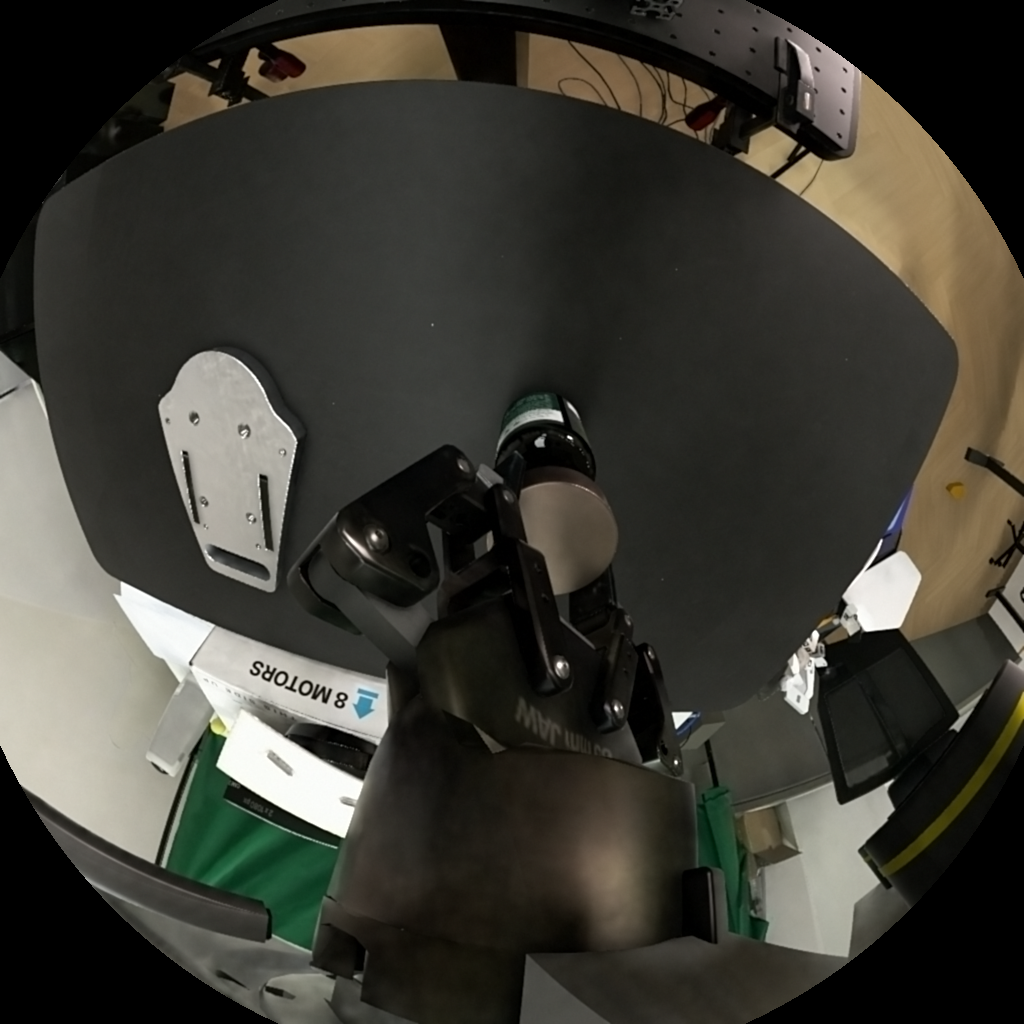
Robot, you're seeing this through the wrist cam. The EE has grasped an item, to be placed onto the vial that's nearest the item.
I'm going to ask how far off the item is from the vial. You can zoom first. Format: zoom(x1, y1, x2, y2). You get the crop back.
zoom(400, 290, 670, 560)
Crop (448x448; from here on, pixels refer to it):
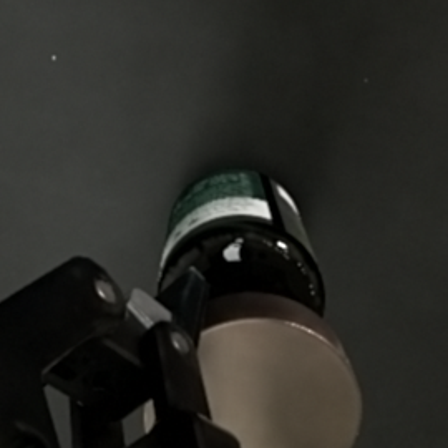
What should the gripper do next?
Swing the item's back end 5° away from the viewer, pivoting on its leading end. Shift the item 11.1 mm away from the viewer. Then slide it straight on.
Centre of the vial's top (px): (244, 341)
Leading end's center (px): (248, 386)
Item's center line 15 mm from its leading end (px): (252, 415)
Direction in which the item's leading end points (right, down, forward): [0.03, -0.45, 0.89]
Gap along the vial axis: 43.7 mm
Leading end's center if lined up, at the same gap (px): (252, 419)
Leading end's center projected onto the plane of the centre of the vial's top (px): (242, 312)
